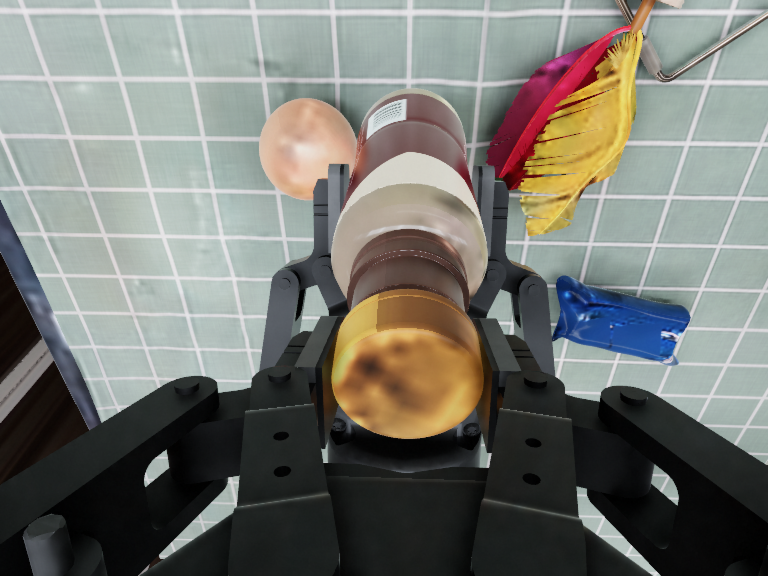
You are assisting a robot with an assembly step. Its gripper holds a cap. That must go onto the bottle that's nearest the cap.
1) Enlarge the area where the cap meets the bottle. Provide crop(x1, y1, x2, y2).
crop(260, 200, 480, 420)
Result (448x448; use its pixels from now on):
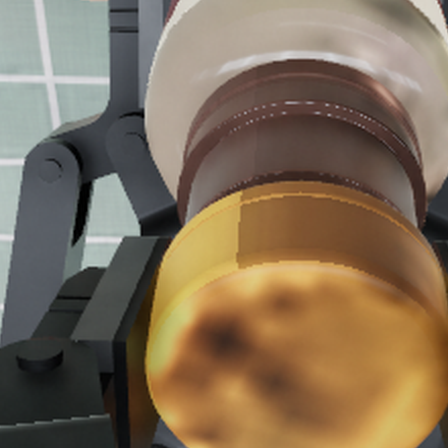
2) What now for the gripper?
Swing the cap's tail end 2° further from the camera, pivoting on its leading end. Then slide it straight on.
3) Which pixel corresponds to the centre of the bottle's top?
[299, 271]
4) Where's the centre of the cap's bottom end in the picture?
[299, 301]
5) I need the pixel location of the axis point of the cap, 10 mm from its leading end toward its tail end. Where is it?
[299, 350]
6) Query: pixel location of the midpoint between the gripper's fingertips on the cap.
[299, 314]
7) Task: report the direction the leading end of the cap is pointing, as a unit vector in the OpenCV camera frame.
[0.04, -0.53, 0.85]
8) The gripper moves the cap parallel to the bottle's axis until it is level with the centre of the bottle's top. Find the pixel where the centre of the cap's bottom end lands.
[300, 273]
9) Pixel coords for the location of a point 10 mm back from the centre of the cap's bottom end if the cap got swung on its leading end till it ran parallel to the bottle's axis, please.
[299, 352]
